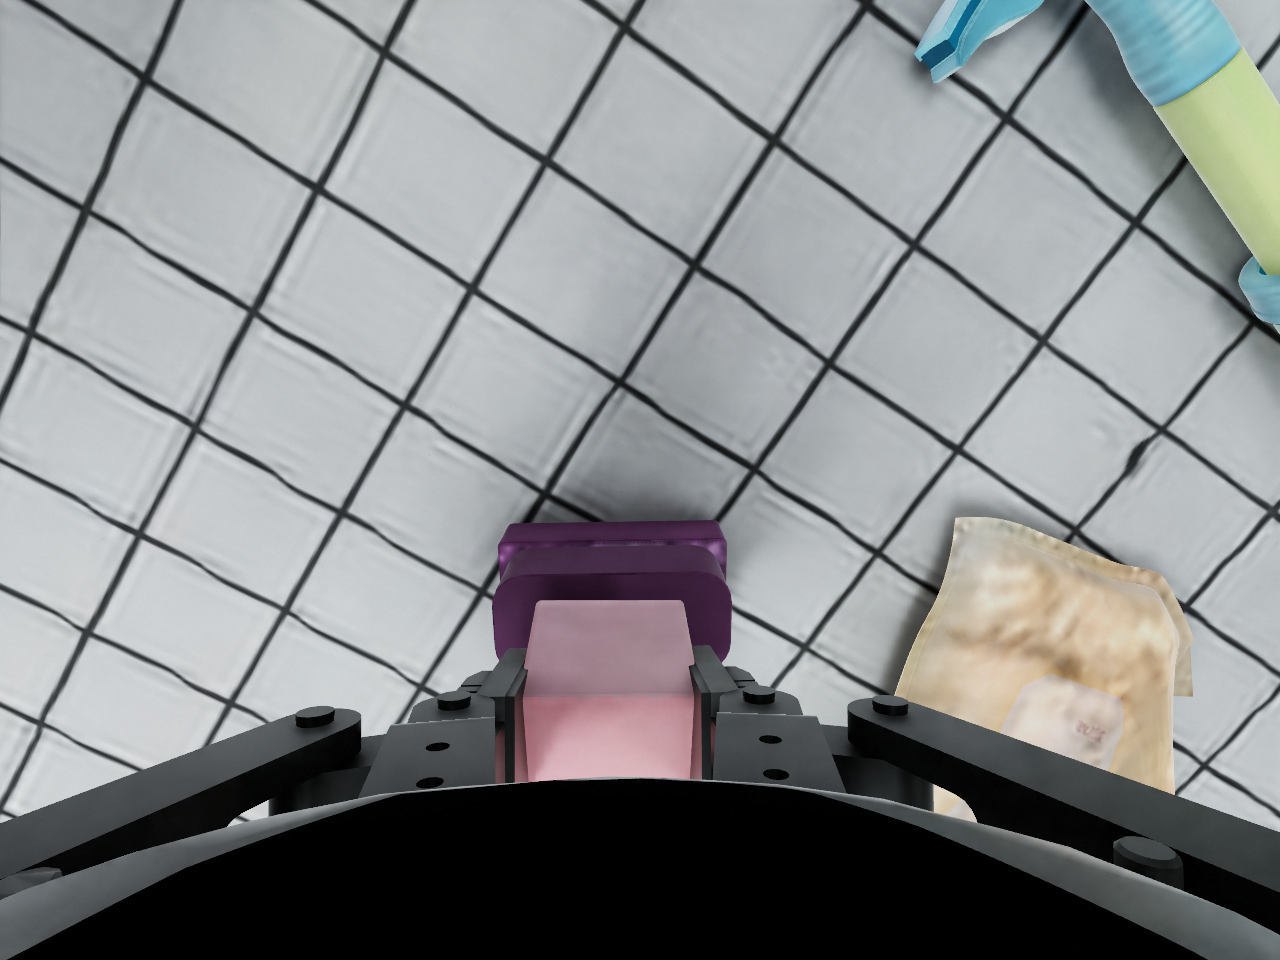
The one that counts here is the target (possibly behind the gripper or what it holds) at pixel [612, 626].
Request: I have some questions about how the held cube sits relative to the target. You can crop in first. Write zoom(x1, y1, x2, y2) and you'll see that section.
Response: zoom(350, 410, 820, 880)
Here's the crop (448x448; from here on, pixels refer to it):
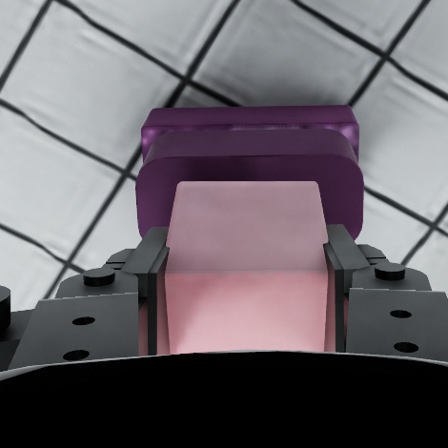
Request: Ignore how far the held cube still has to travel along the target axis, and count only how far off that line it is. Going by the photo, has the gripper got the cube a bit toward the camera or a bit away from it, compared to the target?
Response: A bit away from the camera, 1.6 mm.
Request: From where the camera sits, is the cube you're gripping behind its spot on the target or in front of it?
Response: Behind
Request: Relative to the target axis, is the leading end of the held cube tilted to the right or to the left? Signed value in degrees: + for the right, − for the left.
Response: -1
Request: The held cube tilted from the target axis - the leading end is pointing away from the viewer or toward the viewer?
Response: toward
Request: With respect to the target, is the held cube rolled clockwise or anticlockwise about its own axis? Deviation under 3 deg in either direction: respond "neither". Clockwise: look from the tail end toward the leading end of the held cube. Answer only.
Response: neither
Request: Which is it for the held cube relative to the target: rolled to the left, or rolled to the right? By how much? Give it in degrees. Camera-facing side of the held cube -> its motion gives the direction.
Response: 1 deg right
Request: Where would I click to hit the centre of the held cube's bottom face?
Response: (247, 236)
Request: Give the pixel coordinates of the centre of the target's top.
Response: (250, 205)
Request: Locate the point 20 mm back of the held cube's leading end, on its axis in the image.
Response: (247, 294)
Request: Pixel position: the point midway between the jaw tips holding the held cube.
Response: (247, 279)
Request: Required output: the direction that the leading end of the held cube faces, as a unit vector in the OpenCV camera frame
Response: [-0.04, -0.37, 0.93]
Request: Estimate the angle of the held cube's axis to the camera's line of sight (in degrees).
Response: 37
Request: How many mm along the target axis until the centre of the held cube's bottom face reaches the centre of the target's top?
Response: 12.9 mm
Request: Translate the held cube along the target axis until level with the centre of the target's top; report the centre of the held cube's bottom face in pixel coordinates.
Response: (248, 211)
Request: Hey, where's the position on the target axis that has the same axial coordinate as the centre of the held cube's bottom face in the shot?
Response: (249, 230)
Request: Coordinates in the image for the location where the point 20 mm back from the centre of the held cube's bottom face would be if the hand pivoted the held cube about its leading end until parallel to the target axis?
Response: (246, 283)
